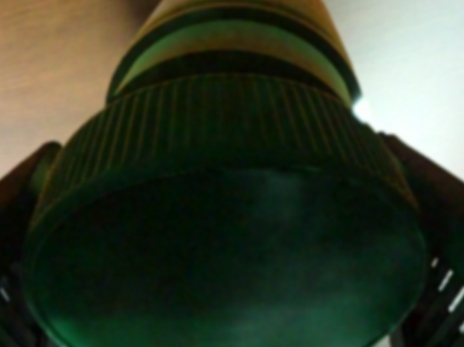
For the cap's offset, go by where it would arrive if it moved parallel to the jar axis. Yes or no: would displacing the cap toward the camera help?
Yes

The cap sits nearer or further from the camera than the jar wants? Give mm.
Further, 0.7 mm.

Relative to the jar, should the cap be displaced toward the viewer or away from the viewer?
Toward the viewer

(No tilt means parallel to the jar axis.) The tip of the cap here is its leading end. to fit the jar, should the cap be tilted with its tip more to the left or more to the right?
right
